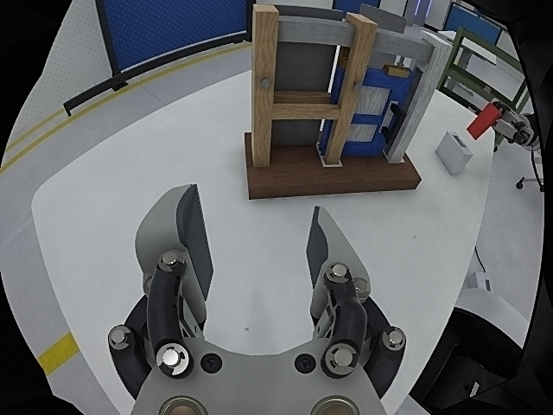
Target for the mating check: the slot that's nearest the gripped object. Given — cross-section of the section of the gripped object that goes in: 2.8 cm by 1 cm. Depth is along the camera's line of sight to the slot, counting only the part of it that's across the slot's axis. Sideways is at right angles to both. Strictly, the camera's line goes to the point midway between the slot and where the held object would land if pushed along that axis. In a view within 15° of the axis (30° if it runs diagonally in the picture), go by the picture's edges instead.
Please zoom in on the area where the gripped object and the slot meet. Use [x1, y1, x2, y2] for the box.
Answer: [410, 90, 510, 190]
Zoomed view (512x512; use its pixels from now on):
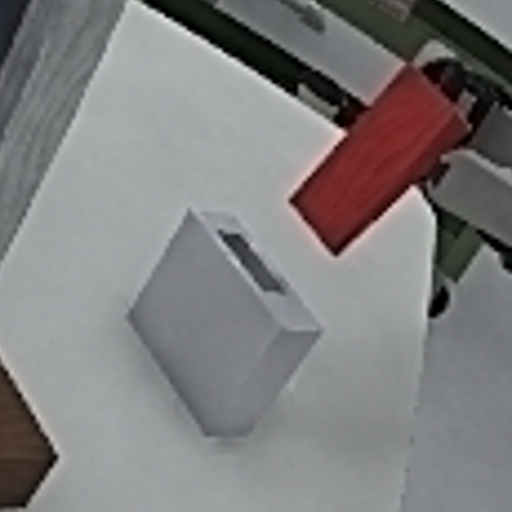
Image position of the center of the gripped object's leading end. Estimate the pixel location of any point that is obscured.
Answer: (311, 228)
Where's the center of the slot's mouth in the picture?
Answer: (251, 262)
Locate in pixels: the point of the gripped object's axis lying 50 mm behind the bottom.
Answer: (406, 130)
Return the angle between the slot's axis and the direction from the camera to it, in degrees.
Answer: 65.9°
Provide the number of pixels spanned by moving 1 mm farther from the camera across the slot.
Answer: 1.1
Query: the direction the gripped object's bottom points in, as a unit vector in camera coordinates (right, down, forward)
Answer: [-0.41, 0.57, 0.71]
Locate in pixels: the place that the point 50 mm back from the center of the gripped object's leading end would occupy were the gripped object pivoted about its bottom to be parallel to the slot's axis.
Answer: (380, 113)
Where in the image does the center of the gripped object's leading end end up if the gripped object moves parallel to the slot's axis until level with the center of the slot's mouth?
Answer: (271, 290)
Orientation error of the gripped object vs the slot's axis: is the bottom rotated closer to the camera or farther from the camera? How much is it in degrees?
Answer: closer, 17.4°
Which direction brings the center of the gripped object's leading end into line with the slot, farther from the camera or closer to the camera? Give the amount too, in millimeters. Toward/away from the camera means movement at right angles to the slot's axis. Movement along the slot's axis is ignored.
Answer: Unclear from this view: somewhere between 4.0 mm farther and 21.0 mm farther. A closer look or another angle would help.
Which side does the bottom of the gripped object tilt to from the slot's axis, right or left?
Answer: left
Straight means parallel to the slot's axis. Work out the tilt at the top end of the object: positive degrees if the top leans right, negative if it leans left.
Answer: +12.2°
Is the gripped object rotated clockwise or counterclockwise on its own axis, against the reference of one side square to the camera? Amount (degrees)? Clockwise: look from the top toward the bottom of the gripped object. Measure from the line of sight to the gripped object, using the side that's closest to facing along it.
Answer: clockwise, 32.5°
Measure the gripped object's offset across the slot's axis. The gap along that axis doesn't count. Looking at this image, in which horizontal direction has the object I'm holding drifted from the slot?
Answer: To the right.
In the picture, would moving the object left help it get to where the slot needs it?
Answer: Yes
